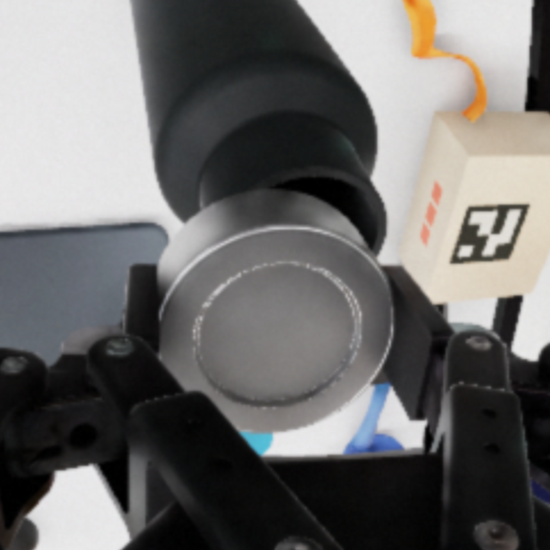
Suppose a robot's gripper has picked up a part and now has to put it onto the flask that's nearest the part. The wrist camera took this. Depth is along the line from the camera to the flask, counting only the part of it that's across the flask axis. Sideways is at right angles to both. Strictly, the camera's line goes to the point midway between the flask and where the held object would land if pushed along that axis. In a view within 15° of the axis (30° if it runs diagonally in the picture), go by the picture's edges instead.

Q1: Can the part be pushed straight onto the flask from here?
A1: No. Swing the part's tail end 16.3° farther from the camera, pivoting on its leading end. Move the part 13 mm right. Then push it straight on.
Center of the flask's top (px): (302, 243)
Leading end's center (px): (264, 294)
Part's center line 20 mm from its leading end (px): (277, 335)
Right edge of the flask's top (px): (387, 214)
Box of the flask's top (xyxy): [212, 167, 388, 308]
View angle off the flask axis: 43.1°
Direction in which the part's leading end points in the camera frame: [-0.01, -0.40, 0.92]
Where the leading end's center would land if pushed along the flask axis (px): (254, 259)
